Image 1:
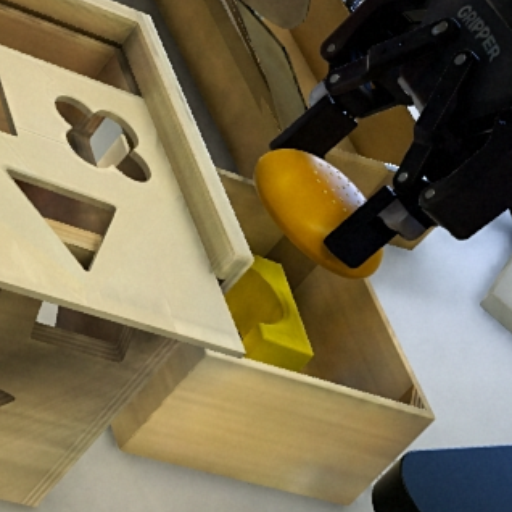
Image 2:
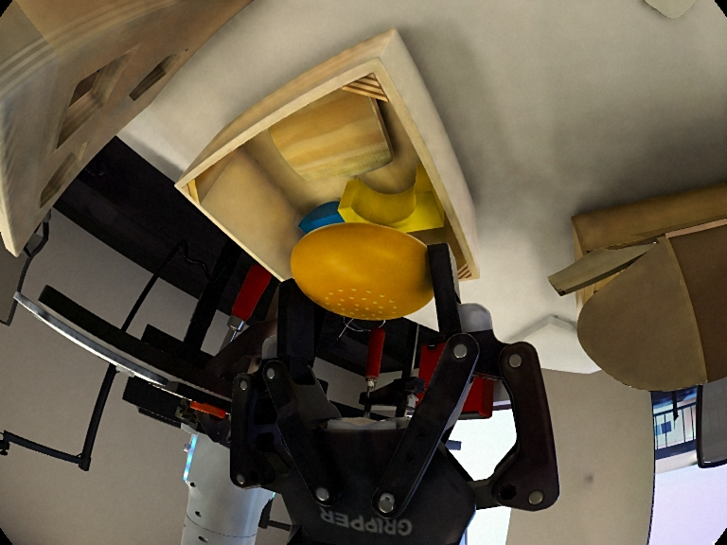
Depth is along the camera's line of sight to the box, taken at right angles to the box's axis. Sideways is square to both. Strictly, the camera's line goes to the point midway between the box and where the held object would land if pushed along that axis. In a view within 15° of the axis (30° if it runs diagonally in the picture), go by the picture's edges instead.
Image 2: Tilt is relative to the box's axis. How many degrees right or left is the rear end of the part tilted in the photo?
3° right.
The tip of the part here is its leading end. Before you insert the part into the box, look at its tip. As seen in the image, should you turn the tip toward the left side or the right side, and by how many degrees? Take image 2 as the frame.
The right side, 3 degrees
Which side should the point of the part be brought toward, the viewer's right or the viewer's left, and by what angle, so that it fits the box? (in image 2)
The viewer's right, 3°
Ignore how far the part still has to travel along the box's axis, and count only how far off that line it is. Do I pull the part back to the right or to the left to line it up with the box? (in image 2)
left
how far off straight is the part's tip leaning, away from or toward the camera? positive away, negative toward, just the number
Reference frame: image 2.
-4°
